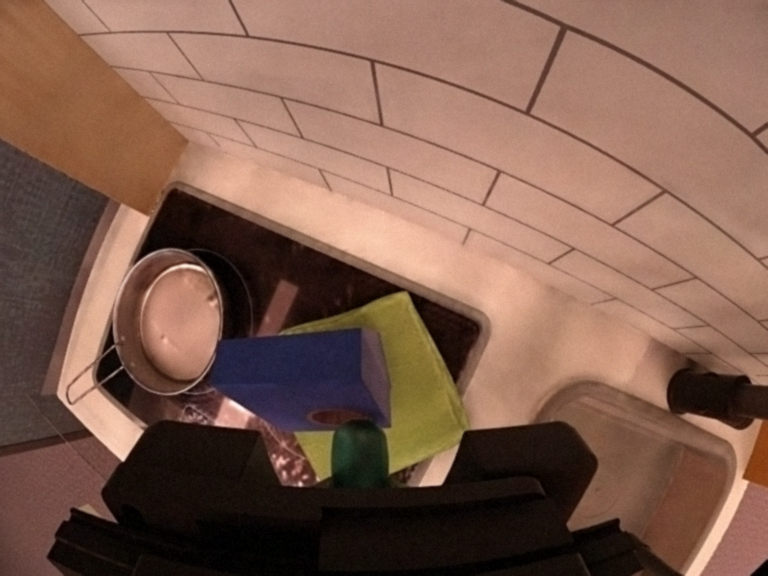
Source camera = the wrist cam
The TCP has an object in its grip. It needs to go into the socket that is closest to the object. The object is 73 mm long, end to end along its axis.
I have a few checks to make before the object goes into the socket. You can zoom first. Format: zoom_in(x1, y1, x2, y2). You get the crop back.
zoom_in(230, 360, 420, 550)
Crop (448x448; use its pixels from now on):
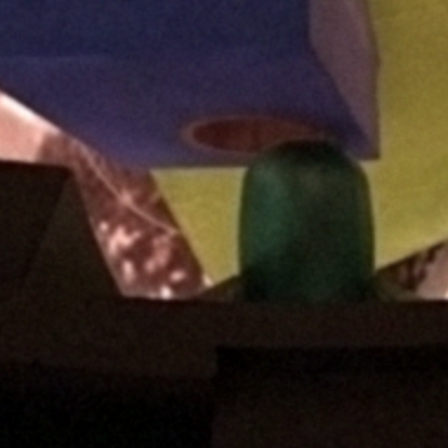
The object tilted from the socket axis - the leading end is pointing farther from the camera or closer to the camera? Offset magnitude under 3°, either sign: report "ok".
ok
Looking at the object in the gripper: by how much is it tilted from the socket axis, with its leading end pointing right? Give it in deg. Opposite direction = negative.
1
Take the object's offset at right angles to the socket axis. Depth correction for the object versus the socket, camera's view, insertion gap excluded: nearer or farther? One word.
farther
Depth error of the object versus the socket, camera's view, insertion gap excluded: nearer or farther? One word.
nearer
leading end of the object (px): (304, 138)
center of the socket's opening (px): (257, 137)
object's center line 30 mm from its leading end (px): (304, 285)
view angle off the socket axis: 75°
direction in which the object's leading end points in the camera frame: [-0.02, -0.81, 0.59]
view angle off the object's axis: 74°
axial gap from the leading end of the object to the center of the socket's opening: 0.9 mm
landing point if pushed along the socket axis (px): (304, 134)
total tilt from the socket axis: 1°
